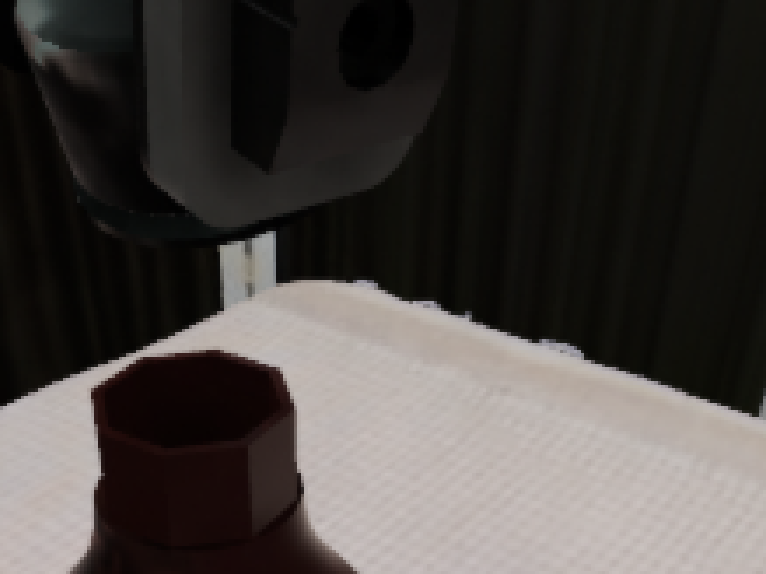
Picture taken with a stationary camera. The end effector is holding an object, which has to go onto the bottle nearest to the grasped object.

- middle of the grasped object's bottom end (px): [227, 145]
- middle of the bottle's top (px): [192, 397]
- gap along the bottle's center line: 29.8 mm
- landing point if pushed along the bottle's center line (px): [241, 421]

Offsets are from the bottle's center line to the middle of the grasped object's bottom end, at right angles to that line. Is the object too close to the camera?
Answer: Yes.

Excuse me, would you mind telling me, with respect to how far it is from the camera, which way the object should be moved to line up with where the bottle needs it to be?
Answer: Farther from the camera

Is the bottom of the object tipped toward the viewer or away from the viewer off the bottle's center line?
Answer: away

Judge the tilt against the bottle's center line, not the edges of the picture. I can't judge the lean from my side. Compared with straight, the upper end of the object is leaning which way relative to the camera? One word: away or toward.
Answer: toward
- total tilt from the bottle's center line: 17 deg
